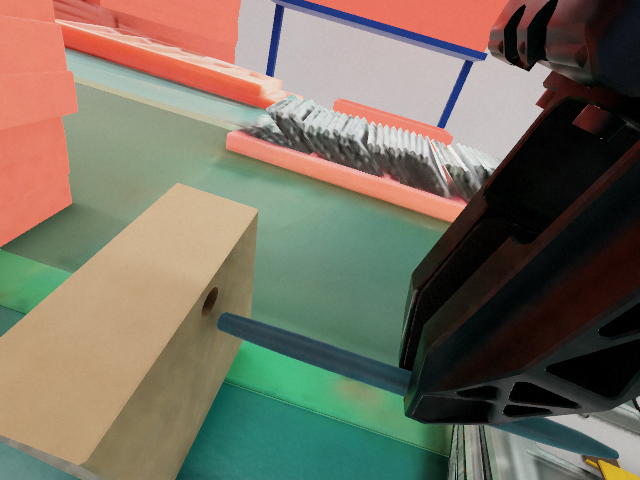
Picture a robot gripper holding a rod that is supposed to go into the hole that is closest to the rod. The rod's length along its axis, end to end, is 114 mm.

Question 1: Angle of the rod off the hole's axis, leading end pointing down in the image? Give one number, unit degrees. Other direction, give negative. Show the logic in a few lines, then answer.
Leading end at (219, 319)
50 mm back along its center line: (391, 378)
If it were straight, that would be at (392, 380)
The difference has a component of 1.7 px up in the image
At about 3.93 px/mm, that's 1.7 / 3.93 = 0.4 mm
Its tail end leans asin(0.4 / 50) = 0° that way
So: 0

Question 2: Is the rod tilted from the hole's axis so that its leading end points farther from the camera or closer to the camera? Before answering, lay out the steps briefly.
Leading end at (219, 319)
50 mm back along its center line: (391, 378)
If it were straight, that would be at (392, 380)
The difference has a component of 1.7 px farther from the camera
At about 1.08 px/mm, that's 1.7 / 1.08 = 1.6 mm
Its tail end leans asin(1.6 / 50) = 2° that way, so its leading end points closer to the camera
So: closer

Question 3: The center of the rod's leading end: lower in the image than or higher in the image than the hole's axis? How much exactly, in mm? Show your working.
Leading end at (219, 319), hole at (210, 302)
Gap along the axis ≈ 2.7 mm
Pushed straight in, it lands at (210, 316)
Its miss has a component of 13.6 px down in the image
Scale that way ≈ 3.89 px/mm
Offset = 13.6 / 3.89 = 3.5 mm
So: 3.5 mm lower

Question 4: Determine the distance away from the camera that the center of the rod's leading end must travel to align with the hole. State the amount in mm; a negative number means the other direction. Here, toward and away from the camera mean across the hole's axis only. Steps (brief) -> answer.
Leading end at (219, 319), hole at (210, 302)
Gap along the axis ≈ 2.7 mm
Pushed straight in, it lands at (210, 316)
Its miss has a component of 6.1 px farther from the camera
Scale that way ≈ 1.12 px/mm
Offset = 6.1 / 1.12 = 5.4 mm
So: -5.4

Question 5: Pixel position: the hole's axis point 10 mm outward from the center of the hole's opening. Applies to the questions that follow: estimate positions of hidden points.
(245, 314)

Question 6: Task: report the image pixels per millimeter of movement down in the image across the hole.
4.0

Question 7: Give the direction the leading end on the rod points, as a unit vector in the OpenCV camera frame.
[-0.95, -0.32, 0.02]

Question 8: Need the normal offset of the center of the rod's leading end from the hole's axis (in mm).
6.5
